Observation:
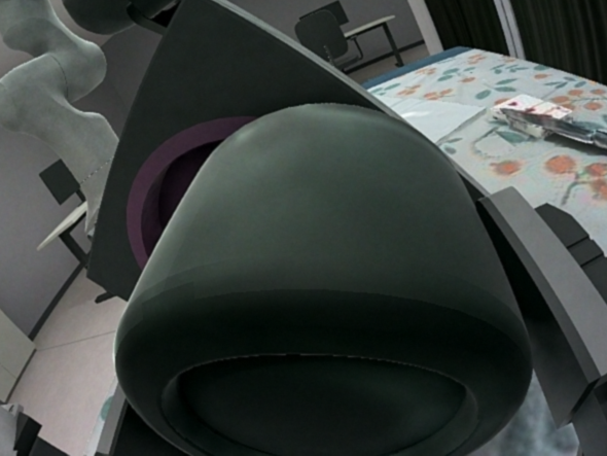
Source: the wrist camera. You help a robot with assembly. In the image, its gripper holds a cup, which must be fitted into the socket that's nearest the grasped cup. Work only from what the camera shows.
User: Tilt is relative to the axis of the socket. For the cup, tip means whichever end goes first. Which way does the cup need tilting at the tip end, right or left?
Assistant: Left
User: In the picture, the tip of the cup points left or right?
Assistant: right
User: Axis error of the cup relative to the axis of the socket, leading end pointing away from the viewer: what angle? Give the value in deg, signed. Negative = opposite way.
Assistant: +3
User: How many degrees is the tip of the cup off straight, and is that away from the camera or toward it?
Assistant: 3°, away from the camera
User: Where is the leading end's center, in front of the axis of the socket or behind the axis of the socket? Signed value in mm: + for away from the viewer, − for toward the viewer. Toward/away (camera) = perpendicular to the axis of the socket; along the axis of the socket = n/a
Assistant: -15
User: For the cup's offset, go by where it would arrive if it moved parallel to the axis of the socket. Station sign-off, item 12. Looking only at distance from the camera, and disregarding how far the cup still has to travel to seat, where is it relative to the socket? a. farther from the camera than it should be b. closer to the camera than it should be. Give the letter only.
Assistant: b
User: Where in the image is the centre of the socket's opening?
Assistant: (255, 257)
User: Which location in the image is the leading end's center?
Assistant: (327, 255)
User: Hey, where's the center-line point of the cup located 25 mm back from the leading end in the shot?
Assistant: (324, 327)
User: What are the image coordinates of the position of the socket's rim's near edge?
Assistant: (263, 138)
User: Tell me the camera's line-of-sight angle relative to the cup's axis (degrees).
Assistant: 35
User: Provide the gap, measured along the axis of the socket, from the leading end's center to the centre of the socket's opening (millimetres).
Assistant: 14
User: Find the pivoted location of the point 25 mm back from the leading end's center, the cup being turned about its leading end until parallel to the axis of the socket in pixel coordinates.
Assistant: (330, 332)
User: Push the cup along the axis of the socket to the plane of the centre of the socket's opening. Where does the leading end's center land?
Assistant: (326, 226)
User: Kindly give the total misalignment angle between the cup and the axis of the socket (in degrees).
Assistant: 5
